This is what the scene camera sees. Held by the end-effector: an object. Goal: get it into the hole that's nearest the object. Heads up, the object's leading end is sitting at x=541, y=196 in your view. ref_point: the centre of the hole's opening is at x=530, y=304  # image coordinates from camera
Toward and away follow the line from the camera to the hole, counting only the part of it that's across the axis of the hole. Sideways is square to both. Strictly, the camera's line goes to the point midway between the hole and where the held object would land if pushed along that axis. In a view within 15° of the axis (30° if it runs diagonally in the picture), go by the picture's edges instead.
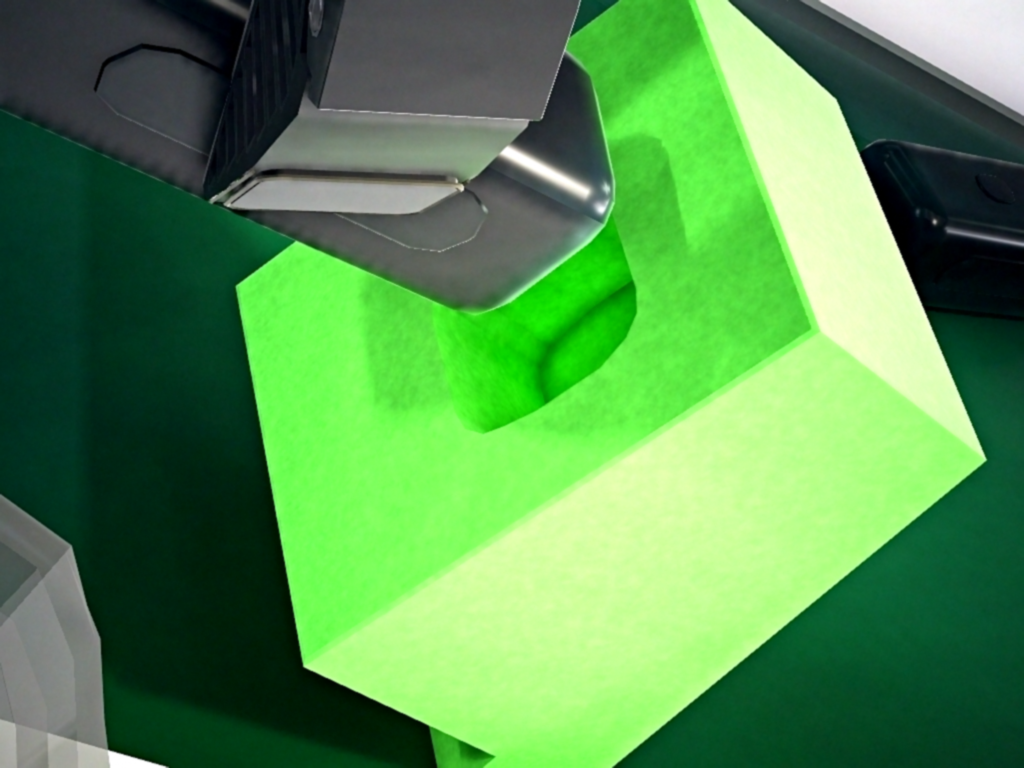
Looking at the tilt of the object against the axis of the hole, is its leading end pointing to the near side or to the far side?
Near side

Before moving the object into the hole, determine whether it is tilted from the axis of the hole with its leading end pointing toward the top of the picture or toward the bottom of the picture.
Up

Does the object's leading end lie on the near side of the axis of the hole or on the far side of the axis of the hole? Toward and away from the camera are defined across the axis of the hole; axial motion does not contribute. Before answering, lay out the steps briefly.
Leading end at x=541, y=196, hole at x=530, y=304
Gap along the axis ≈ 16.7 mm
Pushed straight in, it lands at x=612, y=249
Its miss has a component of 34.1 px to the near side
Scale that way ≈ 4.71 px/mm
Offset = 34.1 / 4.71 = 7.2 mm
=> Near side

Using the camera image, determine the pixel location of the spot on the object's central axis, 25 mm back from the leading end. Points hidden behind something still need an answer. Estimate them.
x=406, y=129

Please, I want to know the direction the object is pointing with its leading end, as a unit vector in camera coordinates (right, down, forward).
[0.72, 0.31, 0.62]

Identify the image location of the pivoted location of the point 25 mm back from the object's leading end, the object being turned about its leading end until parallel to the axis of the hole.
x=426, y=111
